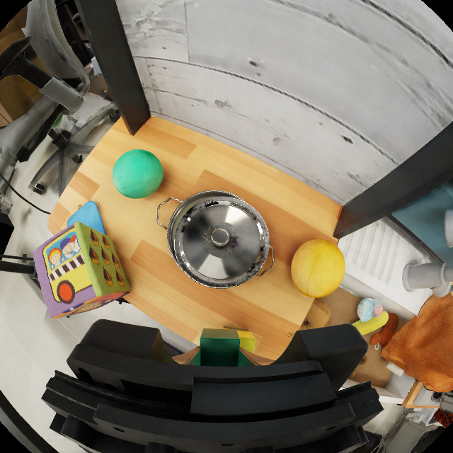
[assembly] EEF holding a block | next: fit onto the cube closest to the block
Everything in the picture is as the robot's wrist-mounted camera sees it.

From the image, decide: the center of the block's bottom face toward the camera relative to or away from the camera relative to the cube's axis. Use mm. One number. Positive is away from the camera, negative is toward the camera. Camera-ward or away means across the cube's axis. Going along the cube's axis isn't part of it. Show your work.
Leading end at (219, 344), cube at (237, 352)
Gap along the axis ≈ 4.0 mm
Pushed straight on, it lands at (219, 342)
Its miss has a component of 11.0 px toward the camera
Scale that way ≈ 1.01 px/mm
Offset = 11.0 / 1.01 = 10.9 mm
So: -10.9

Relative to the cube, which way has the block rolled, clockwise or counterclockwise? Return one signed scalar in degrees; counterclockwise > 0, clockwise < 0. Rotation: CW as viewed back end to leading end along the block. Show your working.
Across its leading end, its midline runs from (202, 343) to (236, 344)
Matched to the cube, that would run from (202, 341) to (235, 346)
So it's rolled about 7° counterclockwise
So: 7

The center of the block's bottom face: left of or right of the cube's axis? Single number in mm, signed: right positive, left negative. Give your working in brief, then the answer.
Leading end at (219, 344), cube at (237, 352)
Gap along the axis ≈ 4.0 mm
Pushed straight on, it lands at (219, 342)
Its miss has a component of 16.6 px left
Scale that way ≈ 1.13 px/mm
Offset = 16.6 / 1.13 = 14.7 mm
So: -14.7

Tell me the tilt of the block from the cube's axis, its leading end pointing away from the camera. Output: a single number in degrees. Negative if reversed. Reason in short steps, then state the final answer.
If it were straight, the block would be seen about 18° from end-on
It's seen about 19° from end-on
Its back end leans 19 - 18 = 1° away from the camera, so its leading end points toward the camera
So: -1

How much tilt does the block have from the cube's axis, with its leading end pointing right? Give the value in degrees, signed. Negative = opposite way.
0
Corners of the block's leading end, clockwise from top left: (203, 327), (237, 329), (235, 359), (202, 357)
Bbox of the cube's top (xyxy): [217, 334, 256, 368]
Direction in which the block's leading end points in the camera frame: [-0.03, 0.23, 0.97]
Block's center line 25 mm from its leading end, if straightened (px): (219, 353)
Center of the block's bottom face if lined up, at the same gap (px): (237, 353)
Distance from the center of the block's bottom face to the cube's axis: 18.2 mm
